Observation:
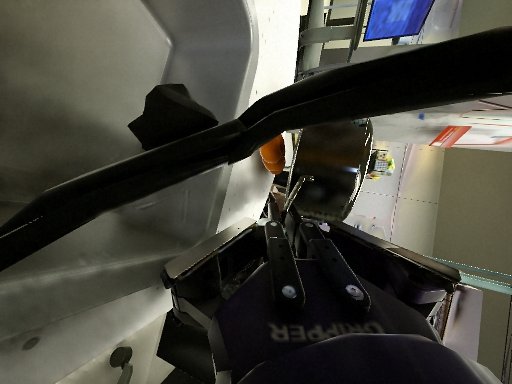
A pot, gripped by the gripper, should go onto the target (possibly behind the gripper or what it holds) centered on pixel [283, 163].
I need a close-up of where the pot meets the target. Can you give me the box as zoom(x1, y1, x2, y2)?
zoom(240, 110, 400, 270)
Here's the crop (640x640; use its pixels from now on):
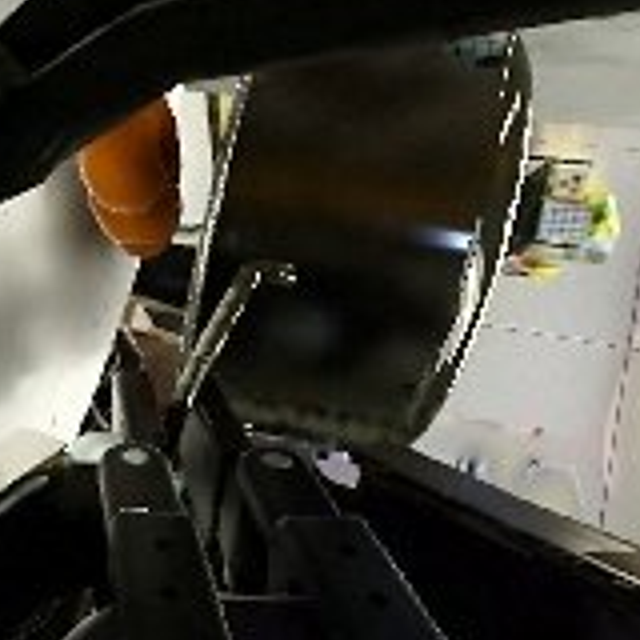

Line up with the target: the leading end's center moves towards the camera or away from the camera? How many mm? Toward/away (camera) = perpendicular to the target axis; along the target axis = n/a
Can't tell exactly from this view: somewhere between 15.0 mm towards and 11.0 mm away. I'd look again from closer, or from another side.

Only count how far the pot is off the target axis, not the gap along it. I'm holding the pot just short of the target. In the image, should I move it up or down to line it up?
down

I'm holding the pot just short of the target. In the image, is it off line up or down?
up

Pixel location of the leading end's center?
[233, 213]

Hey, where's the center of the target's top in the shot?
[173, 213]

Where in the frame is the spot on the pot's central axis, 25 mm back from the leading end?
[320, 230]

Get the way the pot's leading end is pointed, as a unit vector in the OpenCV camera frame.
[-0.93, -0.23, 0.28]

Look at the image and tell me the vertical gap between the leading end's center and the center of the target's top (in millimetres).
17.4

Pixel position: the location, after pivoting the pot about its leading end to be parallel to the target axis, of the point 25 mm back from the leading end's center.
[321, 225]

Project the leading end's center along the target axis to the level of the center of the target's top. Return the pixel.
[176, 206]
